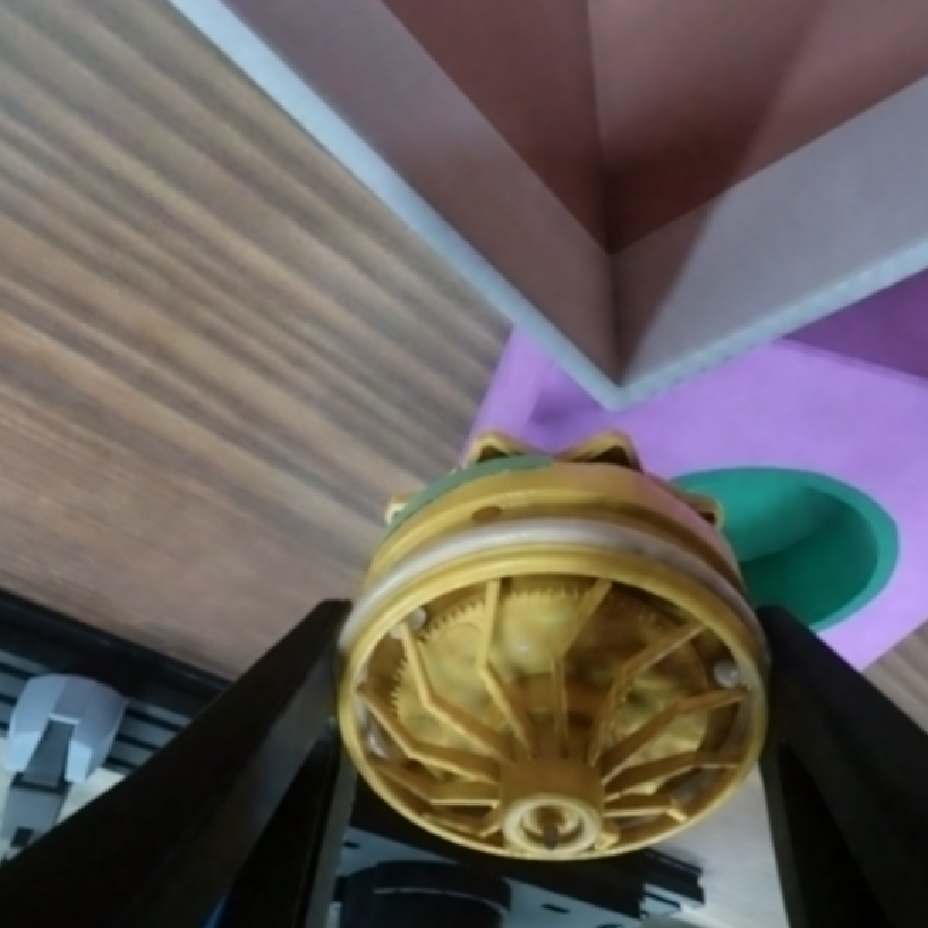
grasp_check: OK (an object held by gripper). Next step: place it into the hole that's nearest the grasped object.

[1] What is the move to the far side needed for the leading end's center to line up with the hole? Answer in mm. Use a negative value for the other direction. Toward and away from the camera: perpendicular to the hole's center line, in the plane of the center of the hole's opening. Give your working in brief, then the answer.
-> Leading end at (554, 573), hole at (729, 572)
Gap along the axis ≈ 23.0 mm
Pushed straight in, it lands at (554, 449)
Its miss has a component of 136.2 px to the near side
Scale that way ≈ 3.45 px/mm
Offset = 136.2 / 3.45 = 39.5 mm
So: 39.5

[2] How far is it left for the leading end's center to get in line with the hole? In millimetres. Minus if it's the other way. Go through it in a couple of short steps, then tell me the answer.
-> Leading end at (554, 573), hole at (729, 572)
Gap along the axis ≈ 23.0 mm
Pushed straight in, it lands at (554, 449)
Its miss has a component of 160.0 px left
Scale that way ≈ 5.69 px/mm
Offset = 160.0 / 5.69 = 28.1 mm
So: -28.1

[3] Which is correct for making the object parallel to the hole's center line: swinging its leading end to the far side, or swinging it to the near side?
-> near side

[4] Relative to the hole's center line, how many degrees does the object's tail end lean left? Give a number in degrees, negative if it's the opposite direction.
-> -2
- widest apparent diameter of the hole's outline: 294 px
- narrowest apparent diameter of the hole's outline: 162 px
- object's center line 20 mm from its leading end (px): (553, 690)
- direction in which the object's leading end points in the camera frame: [0.02, -0.43, 0.90]
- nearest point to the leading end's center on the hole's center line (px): (752, 691)
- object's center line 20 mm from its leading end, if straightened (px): (553, 717)
